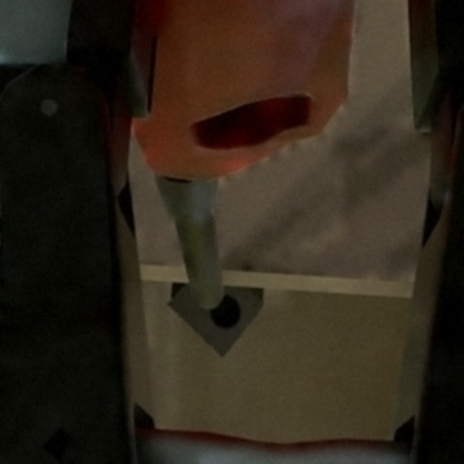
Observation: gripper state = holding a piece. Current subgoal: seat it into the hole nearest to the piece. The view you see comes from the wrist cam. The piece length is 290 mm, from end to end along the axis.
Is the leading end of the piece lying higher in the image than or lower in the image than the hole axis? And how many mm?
lower, 0.7 mm
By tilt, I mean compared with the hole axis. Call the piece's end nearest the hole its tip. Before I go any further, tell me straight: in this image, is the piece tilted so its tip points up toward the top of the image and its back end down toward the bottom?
No
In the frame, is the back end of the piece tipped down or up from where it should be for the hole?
up
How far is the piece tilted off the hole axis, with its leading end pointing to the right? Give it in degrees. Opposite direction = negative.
1
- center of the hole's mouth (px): [225, 310]
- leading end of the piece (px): [208, 292]
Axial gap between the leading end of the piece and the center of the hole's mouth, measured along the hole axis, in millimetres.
Unclear from nearly end-on: roughly 139 to 191 mm. A side view would settle it.
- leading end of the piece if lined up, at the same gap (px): [224, 289]
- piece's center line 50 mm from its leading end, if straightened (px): [205, 281]
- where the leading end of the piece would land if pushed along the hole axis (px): [213, 312]
